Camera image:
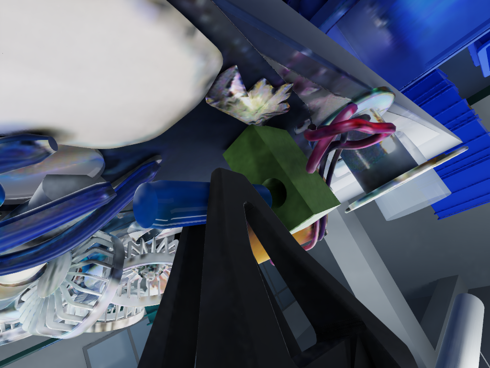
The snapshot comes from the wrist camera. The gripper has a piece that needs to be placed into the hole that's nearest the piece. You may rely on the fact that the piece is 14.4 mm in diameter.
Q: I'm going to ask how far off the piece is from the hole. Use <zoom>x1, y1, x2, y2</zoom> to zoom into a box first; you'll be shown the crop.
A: <zoom>150, 140, 310, 300</zoom>
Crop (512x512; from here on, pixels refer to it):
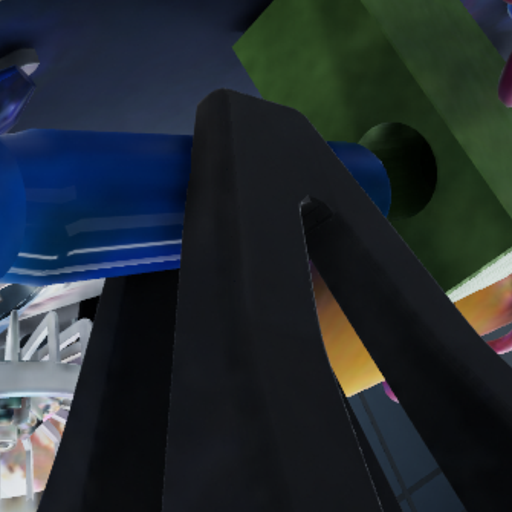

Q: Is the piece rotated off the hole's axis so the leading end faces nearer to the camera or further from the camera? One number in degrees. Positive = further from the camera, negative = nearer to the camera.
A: 0

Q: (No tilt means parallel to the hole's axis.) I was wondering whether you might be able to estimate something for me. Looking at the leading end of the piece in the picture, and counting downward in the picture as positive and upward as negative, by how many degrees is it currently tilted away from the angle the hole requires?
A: +5°

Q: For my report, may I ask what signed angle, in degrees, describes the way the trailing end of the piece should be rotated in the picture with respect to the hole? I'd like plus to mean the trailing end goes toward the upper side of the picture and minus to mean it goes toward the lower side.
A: -5°
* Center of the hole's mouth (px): (393, 171)
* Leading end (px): (353, 193)
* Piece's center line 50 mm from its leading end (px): (45, 207)
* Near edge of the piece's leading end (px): (395, 185)
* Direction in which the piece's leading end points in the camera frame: [0.62, 0.02, 0.79]
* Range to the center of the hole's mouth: 12.7 cm
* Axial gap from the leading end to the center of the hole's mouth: 13 mm
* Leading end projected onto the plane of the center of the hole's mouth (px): (398, 184)
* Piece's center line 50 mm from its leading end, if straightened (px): (53, 252)
